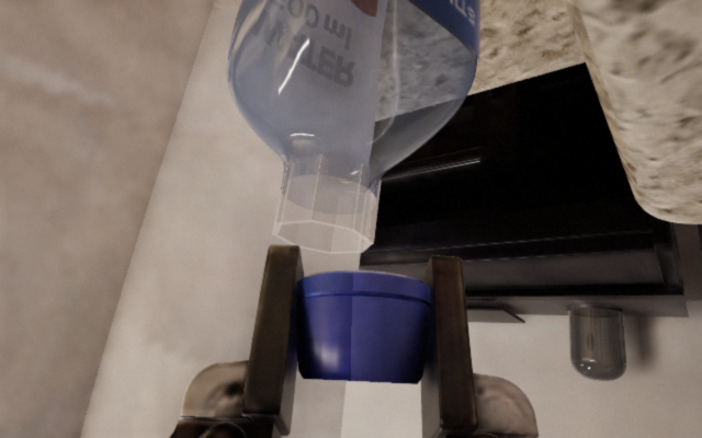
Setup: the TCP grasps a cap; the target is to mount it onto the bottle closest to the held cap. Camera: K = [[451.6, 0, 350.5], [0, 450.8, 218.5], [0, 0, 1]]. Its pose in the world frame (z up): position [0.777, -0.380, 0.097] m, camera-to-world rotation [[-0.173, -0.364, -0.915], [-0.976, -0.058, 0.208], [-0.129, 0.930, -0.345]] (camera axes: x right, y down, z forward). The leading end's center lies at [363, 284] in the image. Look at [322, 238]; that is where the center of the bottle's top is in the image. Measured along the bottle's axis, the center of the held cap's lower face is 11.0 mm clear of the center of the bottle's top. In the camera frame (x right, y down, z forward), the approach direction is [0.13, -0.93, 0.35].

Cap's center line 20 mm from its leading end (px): [360, 374]
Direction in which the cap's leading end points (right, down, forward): [0.05, -0.94, 0.34]
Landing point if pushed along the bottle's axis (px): [368, 241]
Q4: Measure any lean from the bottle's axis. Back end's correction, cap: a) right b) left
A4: b
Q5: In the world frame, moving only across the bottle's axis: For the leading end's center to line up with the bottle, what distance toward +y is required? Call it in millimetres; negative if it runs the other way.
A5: 12.0
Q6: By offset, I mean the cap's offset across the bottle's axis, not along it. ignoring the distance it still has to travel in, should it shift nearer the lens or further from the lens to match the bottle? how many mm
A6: further from the lens, 3.5 mm
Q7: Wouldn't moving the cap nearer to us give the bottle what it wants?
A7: No
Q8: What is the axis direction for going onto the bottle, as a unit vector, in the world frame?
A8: [0.00, 0.00, -1.00]
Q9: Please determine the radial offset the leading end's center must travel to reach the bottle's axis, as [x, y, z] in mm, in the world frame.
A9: [-0.8, 12.0, 0.0]
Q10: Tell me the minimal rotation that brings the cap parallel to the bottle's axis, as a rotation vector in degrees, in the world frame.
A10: [-5, 1, 0]
